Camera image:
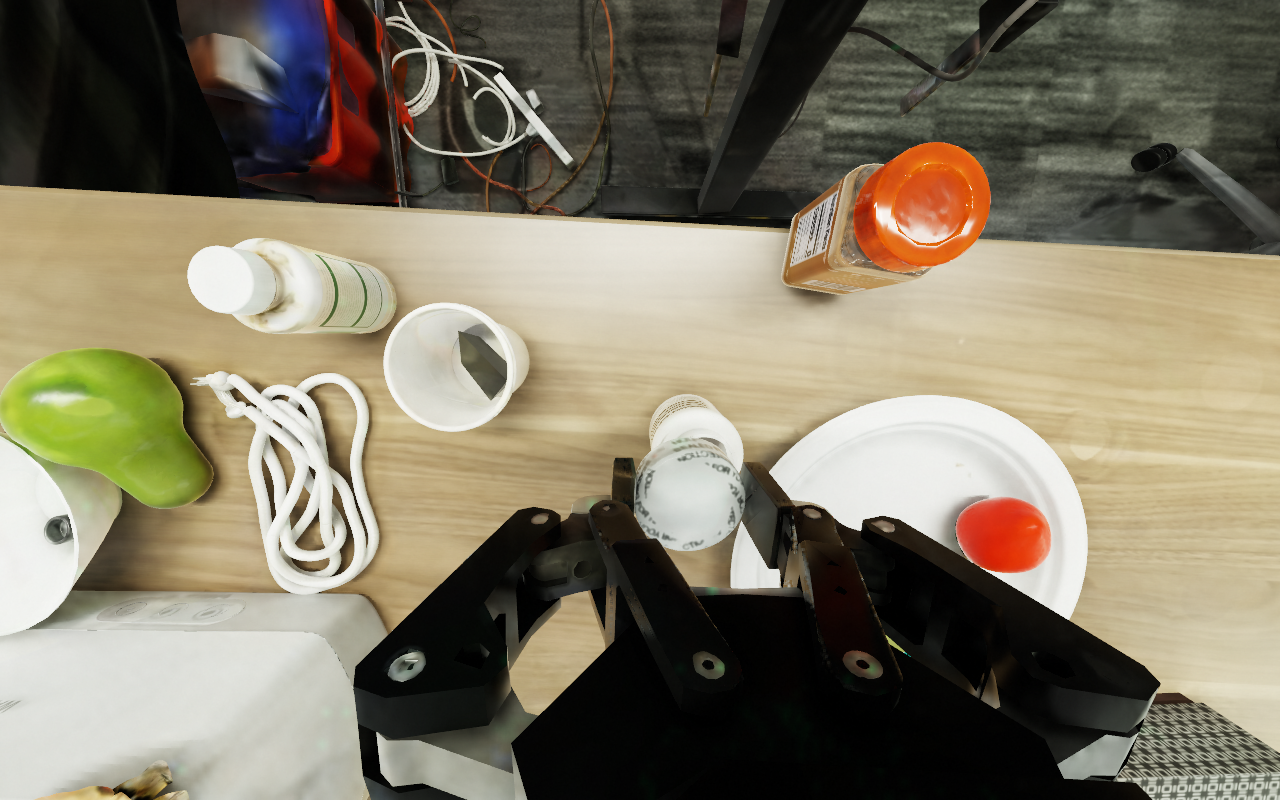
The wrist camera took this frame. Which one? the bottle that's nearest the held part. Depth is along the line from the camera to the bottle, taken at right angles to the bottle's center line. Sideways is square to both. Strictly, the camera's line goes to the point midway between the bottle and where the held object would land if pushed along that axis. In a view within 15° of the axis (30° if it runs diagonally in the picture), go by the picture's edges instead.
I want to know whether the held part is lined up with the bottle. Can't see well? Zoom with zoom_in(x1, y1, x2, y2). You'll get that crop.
zoom_in(560, 340, 790, 570)
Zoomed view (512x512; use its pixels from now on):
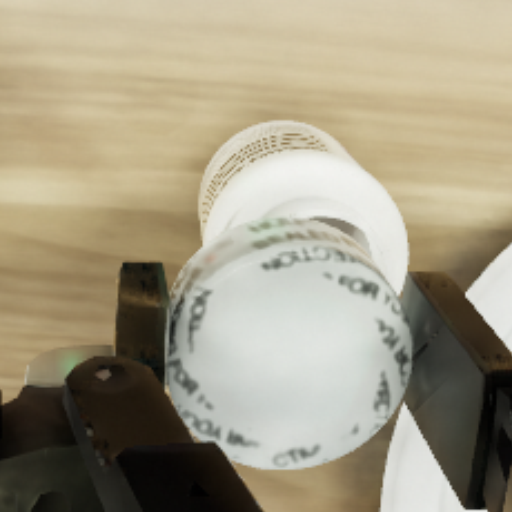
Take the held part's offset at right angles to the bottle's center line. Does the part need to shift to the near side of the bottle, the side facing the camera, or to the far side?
far
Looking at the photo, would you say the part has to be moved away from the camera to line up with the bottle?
Yes
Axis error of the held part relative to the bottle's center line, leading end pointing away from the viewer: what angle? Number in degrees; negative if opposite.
-8
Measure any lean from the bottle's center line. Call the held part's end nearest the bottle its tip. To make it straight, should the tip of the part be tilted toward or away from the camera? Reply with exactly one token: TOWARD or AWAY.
AWAY
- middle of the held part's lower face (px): (276, 318)
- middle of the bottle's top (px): (318, 284)
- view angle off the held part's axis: 28°
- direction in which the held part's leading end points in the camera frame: [-0.07, -0.27, 0.96]
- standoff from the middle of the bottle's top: 30.9 mm
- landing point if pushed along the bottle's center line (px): (261, 268)
